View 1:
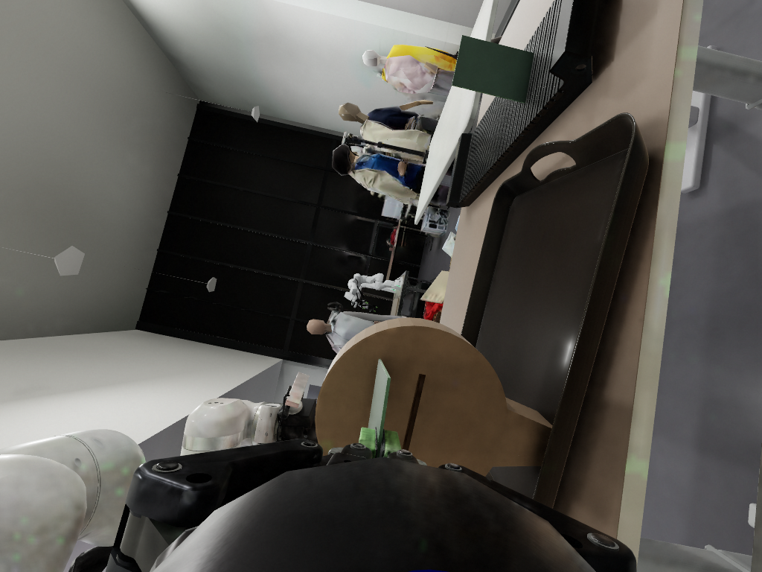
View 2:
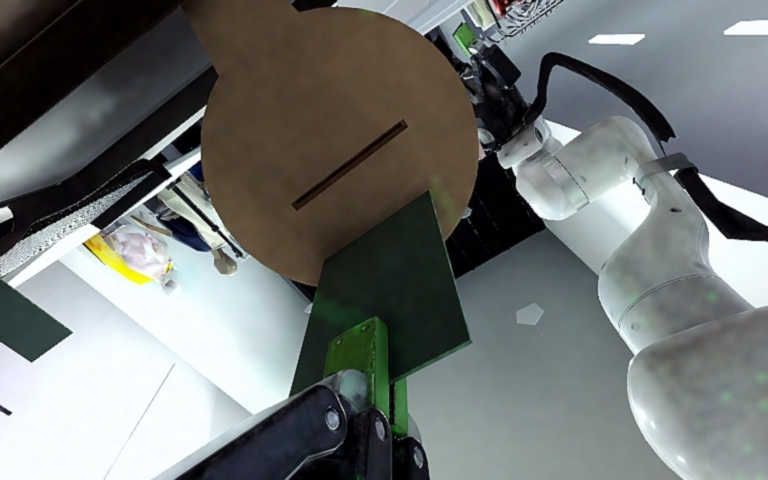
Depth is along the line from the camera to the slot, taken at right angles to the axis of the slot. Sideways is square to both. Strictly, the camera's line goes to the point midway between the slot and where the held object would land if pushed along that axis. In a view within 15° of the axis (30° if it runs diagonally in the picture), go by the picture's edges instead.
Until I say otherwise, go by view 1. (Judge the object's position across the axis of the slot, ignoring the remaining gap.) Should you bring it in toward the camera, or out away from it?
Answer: Out away from it
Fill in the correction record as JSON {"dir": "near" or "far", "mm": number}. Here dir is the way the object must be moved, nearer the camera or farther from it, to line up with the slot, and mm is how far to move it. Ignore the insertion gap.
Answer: {"dir": "far", "mm": 20.8}
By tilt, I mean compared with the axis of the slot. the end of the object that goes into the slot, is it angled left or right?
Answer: left
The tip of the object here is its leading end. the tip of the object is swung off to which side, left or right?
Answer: left
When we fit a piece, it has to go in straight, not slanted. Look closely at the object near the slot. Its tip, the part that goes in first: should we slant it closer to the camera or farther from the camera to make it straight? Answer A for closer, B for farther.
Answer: A
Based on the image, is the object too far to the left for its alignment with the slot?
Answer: Yes
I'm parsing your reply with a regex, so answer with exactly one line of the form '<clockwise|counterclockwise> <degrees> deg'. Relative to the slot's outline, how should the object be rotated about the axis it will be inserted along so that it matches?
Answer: clockwise 3 deg
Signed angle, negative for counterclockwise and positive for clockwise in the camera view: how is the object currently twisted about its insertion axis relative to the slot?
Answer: -3°
